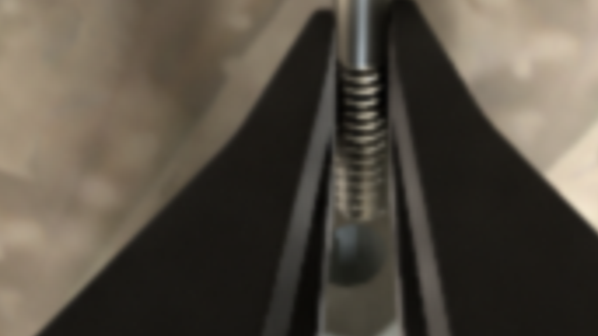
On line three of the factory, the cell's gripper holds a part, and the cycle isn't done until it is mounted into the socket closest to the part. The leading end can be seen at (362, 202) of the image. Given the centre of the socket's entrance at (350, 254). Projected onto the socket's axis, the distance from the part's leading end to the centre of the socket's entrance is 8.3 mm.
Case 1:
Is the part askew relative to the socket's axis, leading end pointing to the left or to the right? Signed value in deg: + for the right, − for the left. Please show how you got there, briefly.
Leading end at (362, 202)
30 mm back along its center line: (362, 11)
If it were straight, that would be at (342, 12)
The difference has a component of 19.9 px to the right
At about 7.34 px/mm, that's 19.9 / 7.34 = 2.7 mm
Its rear end leans asin(2.7 / 30) = 5° that way, so its leading end points to the left
Answer: -5
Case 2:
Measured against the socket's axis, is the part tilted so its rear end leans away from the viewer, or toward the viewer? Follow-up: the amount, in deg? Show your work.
Leading end at (362, 202)
30 mm back along its center line: (362, 11)
If it were straight, that would be at (342, 12)
The difference has a component of 1.7 px toward the viewer
At about 3.9 px/mm, that's 1.7 / 3.9 = 0.4 mm
Its rear end leans asin(0.4 / 30) = 1° that way, so its leading end points away from the viewer
Answer: 1 degree toward
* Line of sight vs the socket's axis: 46 degrees
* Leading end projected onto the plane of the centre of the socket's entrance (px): (367, 251)
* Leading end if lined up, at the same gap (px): (345, 204)
